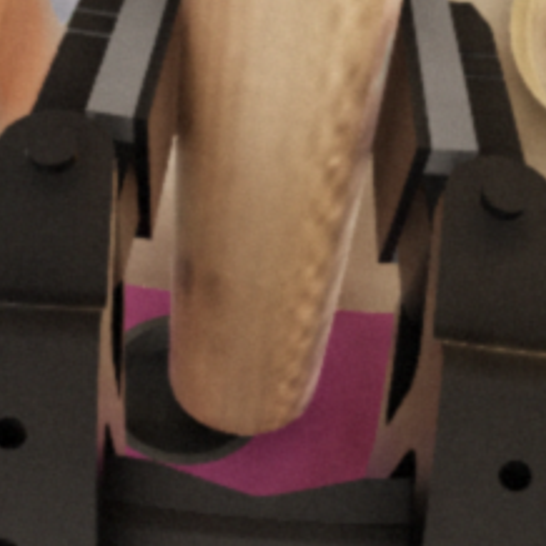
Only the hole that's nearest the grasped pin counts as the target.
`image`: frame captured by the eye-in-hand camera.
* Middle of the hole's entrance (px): (183, 386)
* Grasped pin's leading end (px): (242, 377)
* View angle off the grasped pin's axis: 35°
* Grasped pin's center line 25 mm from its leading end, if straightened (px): (252, 317)
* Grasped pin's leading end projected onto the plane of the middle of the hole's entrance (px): (240, 387)

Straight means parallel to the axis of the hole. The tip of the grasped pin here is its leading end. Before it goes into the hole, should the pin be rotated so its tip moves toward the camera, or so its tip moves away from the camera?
It should be rotated so its tip moves away from the camera.

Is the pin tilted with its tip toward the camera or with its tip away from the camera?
It's tilted 10° with its tip toward the camera.

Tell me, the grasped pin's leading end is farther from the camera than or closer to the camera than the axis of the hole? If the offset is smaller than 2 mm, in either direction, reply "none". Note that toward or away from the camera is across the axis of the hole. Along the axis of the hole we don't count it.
none

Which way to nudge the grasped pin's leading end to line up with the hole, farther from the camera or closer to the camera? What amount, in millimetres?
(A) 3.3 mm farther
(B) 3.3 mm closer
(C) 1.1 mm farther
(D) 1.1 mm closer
D

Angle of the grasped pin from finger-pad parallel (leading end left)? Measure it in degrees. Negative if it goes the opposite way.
0

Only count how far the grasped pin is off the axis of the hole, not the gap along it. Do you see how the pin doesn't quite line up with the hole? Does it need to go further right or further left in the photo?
It needs to go further left.

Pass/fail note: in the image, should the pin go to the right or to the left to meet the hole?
To the left
